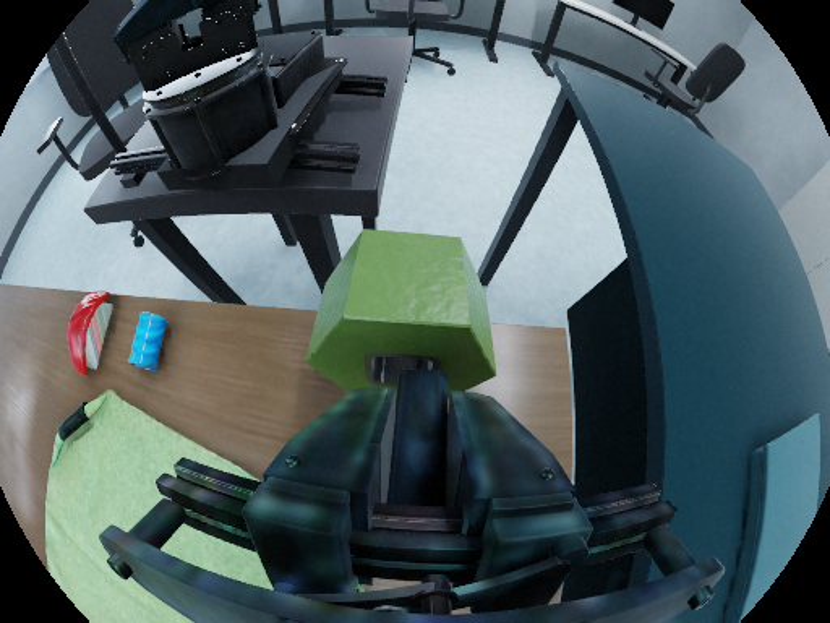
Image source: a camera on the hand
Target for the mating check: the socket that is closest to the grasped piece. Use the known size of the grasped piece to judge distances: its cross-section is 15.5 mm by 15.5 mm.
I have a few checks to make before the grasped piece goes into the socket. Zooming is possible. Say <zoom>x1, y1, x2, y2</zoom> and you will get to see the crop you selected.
<zoom>300, 330, 520, 550</zoom>
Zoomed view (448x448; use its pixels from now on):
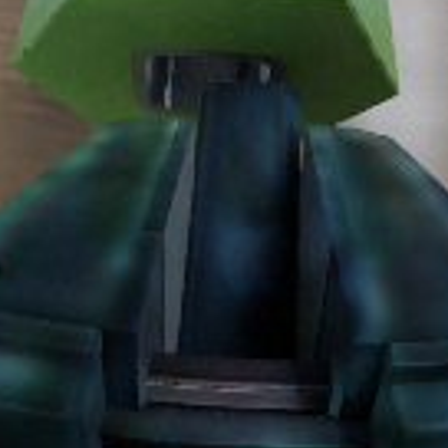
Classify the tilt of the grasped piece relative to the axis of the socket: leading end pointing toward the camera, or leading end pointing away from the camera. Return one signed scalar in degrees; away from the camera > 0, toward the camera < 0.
6.6
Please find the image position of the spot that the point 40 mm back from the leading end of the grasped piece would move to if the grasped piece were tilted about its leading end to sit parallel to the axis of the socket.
(244, 352)
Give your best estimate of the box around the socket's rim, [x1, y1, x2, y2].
[144, 52, 273, 114]
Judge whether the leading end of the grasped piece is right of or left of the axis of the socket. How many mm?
right, 7 mm
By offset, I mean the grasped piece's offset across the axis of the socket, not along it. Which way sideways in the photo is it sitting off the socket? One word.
right
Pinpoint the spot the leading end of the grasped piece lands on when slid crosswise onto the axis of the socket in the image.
(205, 103)
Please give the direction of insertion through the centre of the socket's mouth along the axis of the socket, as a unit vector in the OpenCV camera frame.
[0.03, -0.79, 0.61]
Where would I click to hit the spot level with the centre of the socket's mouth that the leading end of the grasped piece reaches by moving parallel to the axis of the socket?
(250, 83)
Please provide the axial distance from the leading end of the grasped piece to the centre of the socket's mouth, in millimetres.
3 mm
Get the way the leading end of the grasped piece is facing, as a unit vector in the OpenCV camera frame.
[0.06, -0.71, 0.70]
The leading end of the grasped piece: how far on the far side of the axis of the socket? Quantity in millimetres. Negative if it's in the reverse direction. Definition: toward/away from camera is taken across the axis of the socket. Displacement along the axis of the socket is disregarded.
-2
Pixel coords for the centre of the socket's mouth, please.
(206, 86)
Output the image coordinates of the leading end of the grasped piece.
(249, 101)
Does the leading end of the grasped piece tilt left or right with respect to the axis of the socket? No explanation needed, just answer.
right
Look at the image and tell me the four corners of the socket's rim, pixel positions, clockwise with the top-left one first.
(144, 52), (273, 62), (258, 114), (148, 106)
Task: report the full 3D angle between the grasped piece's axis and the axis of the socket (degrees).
6.9°
